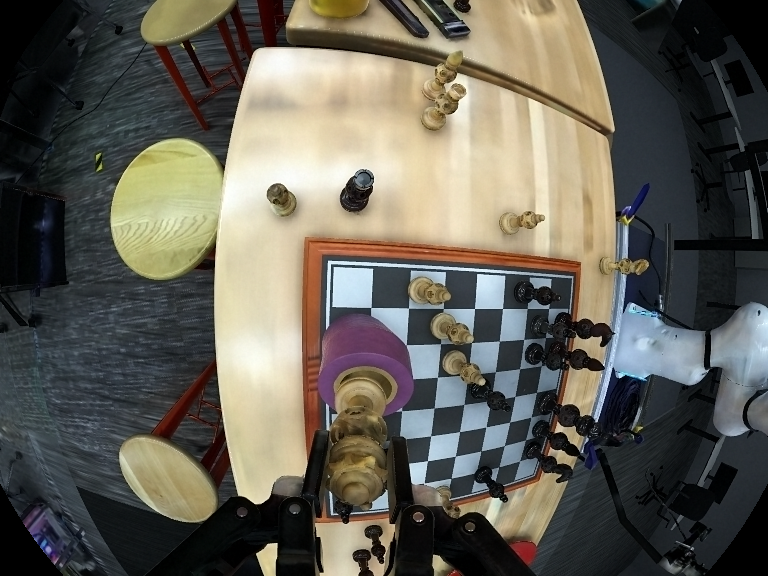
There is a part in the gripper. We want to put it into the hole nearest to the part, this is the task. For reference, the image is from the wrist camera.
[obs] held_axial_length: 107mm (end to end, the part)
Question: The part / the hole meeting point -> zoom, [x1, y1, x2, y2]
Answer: [150, 260, 460, 570]
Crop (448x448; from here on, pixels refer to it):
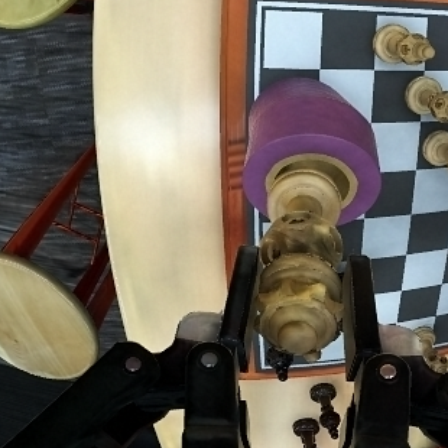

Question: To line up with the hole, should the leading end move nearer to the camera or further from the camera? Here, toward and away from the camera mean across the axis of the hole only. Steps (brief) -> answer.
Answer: Leading end at (304, 201), hole at (311, 187)
Gap along the axis ≈ 18.6 mm
Pushed straight in, it lands at (305, 175)
Its miss has a component of 11.9 px nearer to the camera
Scale that way ≈ 1.29 px/mm
Offset = 11.9 / 1.29 = 9.2 mm
Final answer: further

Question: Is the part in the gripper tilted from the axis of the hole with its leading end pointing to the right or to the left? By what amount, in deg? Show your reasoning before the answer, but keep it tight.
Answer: Leading end at (304, 201)
50 mm back along its center line: (305, 247)
If it were straight, that would be at (301, 289)
The difference has a component of 2.8 px to the right
At about 2.53 px/mm, that's 2.8 / 2.53 = 1.1 mm
Its back end leans asin(1.1 / 50) = 1° that way, so its leading end points to the left
Final answer: left, 1°

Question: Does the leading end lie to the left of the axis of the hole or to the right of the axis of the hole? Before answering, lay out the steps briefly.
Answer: Leading end at (304, 201), hole at (311, 187)
Gap along the axis ≈ 18.6 mm
Pushed straight in, it lands at (305, 175)
Its miss has a component of 6.8 px to the left
Scale that way ≈ 1.89 px/mm
Offset = 6.8 / 1.89 = 3.6 mm
Final answer: left

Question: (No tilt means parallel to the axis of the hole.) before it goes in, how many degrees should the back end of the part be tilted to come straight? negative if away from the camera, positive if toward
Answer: -28°

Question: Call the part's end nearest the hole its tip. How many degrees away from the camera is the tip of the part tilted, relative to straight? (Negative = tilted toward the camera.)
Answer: 28°

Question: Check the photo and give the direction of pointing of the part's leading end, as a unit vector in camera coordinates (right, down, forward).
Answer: [-0.08, 0.01, 1.00]

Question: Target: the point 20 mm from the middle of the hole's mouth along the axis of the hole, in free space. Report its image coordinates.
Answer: (311, 215)

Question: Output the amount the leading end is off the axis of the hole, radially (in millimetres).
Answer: 9.9 mm
